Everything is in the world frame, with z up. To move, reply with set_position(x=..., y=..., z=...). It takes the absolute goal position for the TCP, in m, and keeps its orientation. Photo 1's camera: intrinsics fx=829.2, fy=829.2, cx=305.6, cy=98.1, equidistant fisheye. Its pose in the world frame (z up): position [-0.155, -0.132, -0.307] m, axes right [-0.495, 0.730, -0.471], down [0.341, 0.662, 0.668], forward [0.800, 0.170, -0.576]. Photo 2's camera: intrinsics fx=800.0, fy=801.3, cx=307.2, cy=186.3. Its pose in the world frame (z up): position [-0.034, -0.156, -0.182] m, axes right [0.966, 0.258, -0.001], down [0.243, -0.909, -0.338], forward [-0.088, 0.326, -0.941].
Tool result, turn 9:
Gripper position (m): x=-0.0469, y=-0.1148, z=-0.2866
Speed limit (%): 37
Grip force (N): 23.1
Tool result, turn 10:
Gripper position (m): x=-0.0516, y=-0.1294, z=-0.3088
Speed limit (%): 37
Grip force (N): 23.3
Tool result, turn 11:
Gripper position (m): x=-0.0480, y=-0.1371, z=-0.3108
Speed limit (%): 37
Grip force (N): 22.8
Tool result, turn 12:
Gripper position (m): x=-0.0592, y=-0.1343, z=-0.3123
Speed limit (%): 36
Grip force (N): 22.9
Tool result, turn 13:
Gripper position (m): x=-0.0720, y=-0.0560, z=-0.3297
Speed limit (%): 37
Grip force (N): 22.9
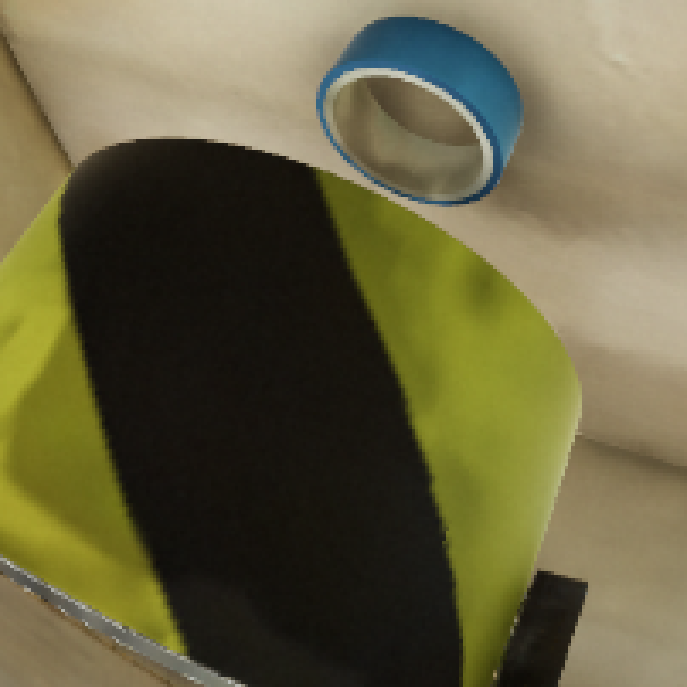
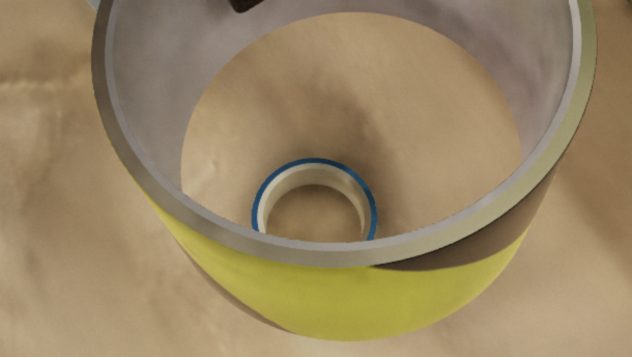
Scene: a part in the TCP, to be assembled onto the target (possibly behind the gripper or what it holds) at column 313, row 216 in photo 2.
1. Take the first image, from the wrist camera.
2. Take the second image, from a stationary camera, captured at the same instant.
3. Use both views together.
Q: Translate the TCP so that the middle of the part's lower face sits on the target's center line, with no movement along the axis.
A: set_position(x=-0.0786, y=-0.0608, z=-0.3297)
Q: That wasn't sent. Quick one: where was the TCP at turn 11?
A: x=-0.0480, y=-0.1371, z=-0.3108
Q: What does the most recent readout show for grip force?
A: 22.9 N
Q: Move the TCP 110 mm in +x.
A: set_position(x=0.0380, y=-0.0560, z=-0.3297)
